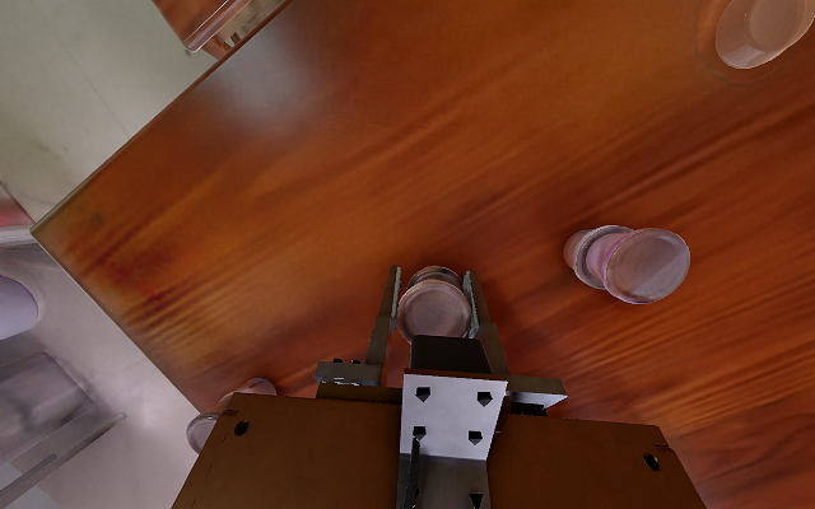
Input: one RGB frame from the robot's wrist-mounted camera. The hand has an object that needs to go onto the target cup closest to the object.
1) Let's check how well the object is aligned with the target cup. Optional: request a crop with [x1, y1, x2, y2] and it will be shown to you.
[380, 230, 510, 360]
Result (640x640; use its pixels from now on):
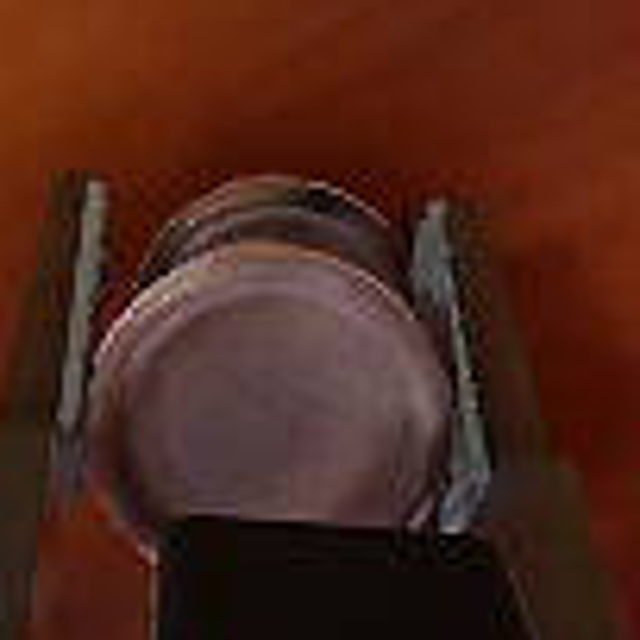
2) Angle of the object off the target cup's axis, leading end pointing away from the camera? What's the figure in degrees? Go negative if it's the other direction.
3
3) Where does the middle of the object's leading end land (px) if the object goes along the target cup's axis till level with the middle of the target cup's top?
[253, 332]
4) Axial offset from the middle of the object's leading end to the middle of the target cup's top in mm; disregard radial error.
5 mm
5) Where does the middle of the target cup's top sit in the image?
[278, 331]
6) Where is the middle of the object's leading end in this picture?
[254, 348]
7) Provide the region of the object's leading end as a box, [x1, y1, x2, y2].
[141, 238, 369, 454]
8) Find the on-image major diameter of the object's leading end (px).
228
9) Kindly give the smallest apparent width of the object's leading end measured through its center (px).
214
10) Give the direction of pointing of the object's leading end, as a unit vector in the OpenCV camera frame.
[0.04, -0.18, 0.98]
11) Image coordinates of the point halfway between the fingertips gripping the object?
[260, 225]
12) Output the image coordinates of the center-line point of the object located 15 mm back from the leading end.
[262, 395]
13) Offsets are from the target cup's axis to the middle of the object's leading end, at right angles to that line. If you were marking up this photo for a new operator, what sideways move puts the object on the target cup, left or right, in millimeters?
Right, 3 mm
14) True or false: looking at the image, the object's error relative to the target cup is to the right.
False
